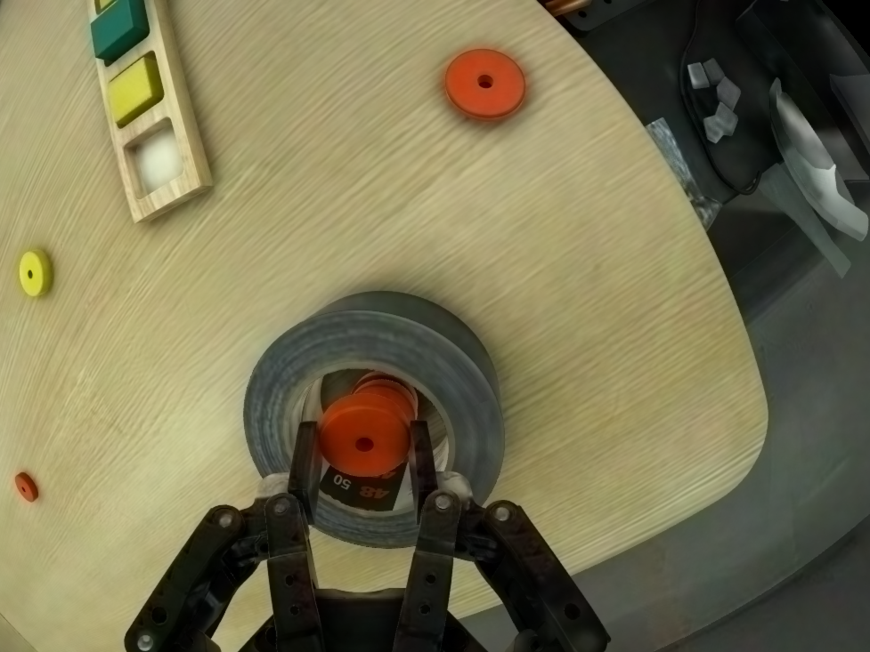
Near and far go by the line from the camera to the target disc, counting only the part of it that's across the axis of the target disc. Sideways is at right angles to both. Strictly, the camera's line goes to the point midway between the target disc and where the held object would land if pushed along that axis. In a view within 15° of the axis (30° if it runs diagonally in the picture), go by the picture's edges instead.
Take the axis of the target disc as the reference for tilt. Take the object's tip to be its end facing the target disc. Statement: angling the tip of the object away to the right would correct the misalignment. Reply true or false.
true
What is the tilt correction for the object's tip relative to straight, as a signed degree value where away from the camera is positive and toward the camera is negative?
+4°
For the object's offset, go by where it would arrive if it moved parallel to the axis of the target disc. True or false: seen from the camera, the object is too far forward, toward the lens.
True
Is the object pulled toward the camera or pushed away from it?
pulled
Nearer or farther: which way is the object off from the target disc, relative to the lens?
Nearer
